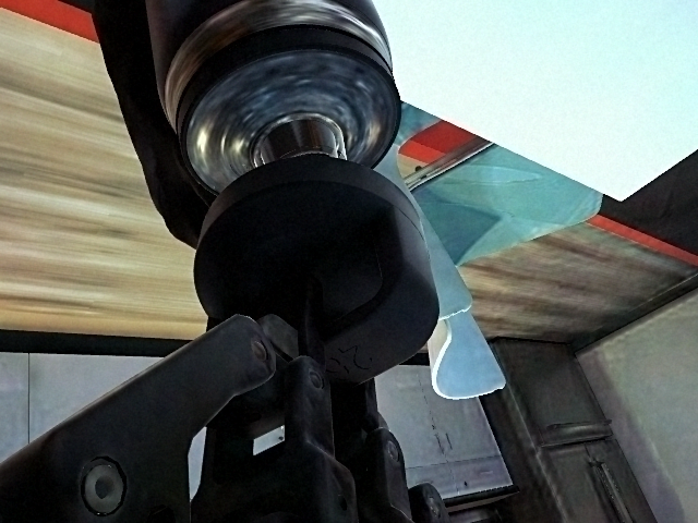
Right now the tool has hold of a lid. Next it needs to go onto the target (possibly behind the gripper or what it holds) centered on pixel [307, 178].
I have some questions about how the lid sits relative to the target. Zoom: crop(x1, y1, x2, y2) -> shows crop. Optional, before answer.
crop(140, 50, 500, 410)
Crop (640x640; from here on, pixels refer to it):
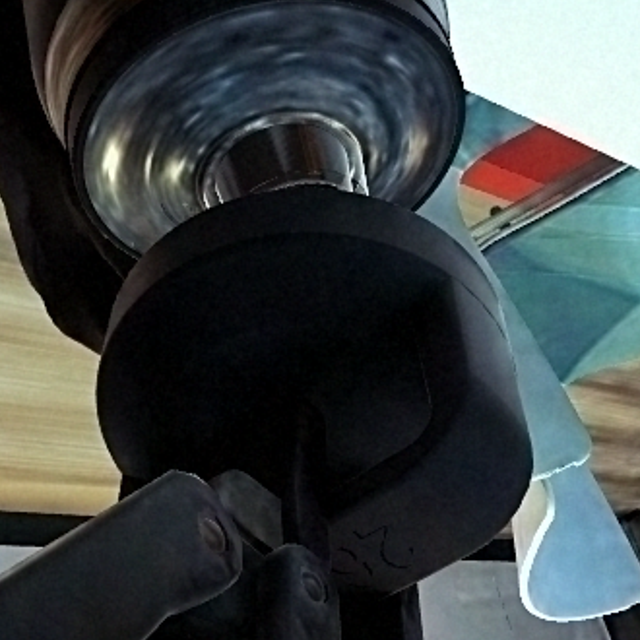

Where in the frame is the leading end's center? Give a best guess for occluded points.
(309, 364)

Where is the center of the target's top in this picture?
(297, 228)

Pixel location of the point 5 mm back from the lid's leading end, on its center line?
(309, 380)

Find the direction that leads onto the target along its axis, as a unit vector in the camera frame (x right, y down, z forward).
[-0.26, -0.83, 0.50]

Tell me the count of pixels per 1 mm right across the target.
5.4

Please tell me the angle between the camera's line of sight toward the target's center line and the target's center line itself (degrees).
51

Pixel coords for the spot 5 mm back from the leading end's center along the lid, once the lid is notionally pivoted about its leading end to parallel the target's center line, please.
(315, 386)

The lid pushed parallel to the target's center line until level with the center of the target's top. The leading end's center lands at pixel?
(288, 289)

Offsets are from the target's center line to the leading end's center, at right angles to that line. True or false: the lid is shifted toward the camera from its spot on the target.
False

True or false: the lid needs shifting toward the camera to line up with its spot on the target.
True

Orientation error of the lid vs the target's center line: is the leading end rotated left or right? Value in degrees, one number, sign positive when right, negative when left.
9

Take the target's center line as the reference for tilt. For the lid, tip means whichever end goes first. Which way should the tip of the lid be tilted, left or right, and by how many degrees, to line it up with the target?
Left, 9 degrees

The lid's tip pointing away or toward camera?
away

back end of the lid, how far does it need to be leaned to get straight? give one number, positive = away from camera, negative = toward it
+22°

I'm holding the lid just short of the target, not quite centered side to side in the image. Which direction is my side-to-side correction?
Rightward.
